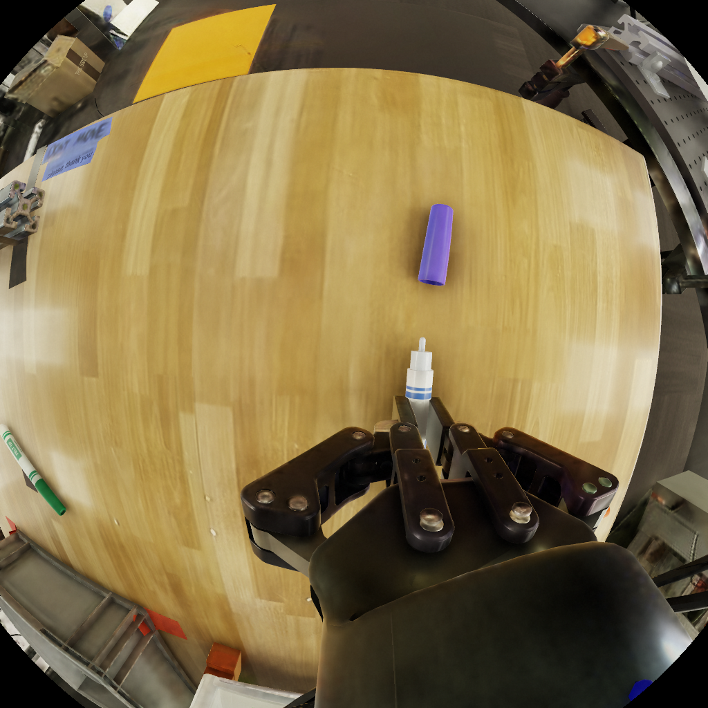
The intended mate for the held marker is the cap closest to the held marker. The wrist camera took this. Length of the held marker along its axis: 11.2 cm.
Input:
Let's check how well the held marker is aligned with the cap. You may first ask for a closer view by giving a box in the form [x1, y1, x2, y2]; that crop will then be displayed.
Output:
[360, 240, 530, 410]
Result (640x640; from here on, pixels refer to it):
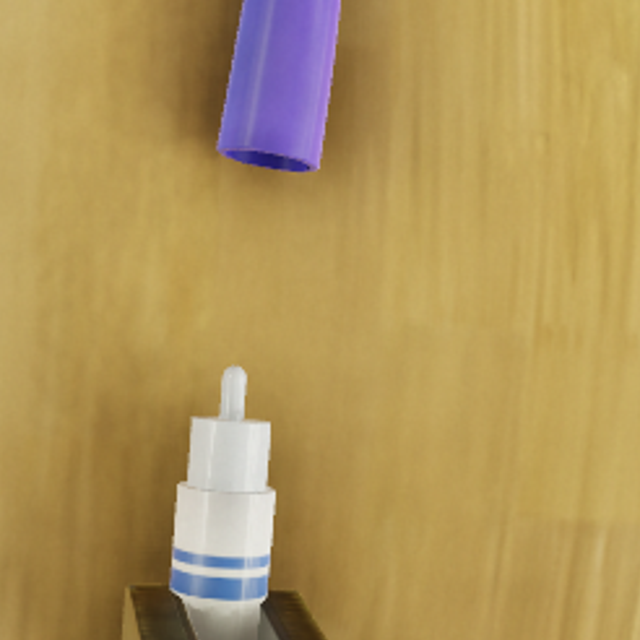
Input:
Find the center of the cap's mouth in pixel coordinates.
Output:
[267, 160]
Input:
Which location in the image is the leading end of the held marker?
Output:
[235, 365]
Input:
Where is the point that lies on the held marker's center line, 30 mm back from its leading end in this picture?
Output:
[220, 574]
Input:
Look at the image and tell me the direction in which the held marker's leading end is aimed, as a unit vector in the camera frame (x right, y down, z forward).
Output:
[0.05, -1.00, -0.08]
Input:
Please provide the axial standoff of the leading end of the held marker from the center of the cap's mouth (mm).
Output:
30.2 mm
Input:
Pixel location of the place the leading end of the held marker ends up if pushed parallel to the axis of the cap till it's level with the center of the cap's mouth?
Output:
[272, 157]
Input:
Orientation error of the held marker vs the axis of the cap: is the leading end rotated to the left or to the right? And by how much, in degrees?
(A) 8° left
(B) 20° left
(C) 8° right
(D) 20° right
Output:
A
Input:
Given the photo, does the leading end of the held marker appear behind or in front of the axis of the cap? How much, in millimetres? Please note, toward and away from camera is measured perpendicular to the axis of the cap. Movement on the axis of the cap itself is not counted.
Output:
Hard to tell from this view: probably between 11.0 mm in front and 1.0 mm in front. A closer look or another angle would help.
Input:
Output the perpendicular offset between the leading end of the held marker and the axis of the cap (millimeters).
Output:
2.9 mm
